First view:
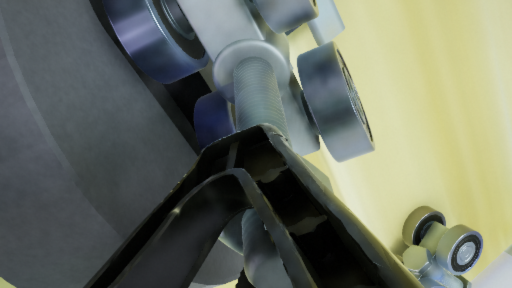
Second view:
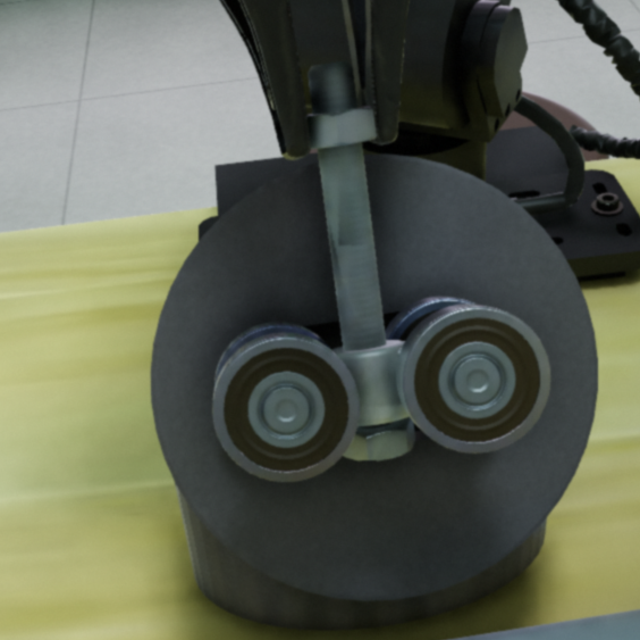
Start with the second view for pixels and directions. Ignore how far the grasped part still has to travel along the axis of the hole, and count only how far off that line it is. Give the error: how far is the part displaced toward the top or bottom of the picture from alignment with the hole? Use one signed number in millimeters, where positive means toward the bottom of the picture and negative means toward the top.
-2.9 mm
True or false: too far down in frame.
False
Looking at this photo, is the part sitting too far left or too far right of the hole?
It's sitting too far left.
